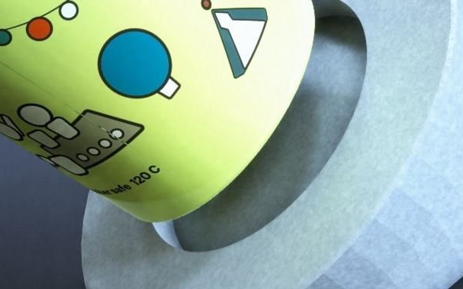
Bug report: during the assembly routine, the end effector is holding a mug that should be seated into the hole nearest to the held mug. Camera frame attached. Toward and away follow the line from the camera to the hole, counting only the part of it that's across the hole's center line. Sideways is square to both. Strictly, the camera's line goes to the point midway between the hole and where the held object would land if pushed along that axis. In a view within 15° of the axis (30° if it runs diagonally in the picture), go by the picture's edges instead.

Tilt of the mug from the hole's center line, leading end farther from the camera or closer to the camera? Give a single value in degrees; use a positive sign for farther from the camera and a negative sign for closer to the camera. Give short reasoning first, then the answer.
If it were straight, the mug would be seen about 60° from end-on
It's seen about 65° from end-on
Its tail end leans 65 - 60 = 5° farther from the camera, so its leading end points closer to the camera
Final answer: -5
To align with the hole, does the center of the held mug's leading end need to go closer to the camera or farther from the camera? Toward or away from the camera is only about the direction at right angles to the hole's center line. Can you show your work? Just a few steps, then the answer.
Leading end at x=217, y=100, hole at x=251, y=120
Gap along the axis ≈ 9.9 mm
Pushed straight in, it lands at x=240, y=118
Its miss has a component of 10.2 px farther from the camera
Scale that way ≈ 1.78 px/mm
Offset = 10.2 / 1.78 = 5.7 mm
Final answer: closer
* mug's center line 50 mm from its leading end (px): x=84, y=6
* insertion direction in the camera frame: [0.68, 0.49, 0.55]
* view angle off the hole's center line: 58°
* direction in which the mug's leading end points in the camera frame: [0.73, 0.50, 0.47]
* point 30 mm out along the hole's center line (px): x=179, y=65
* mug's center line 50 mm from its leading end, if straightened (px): x=91, y=6
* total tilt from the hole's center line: 5°
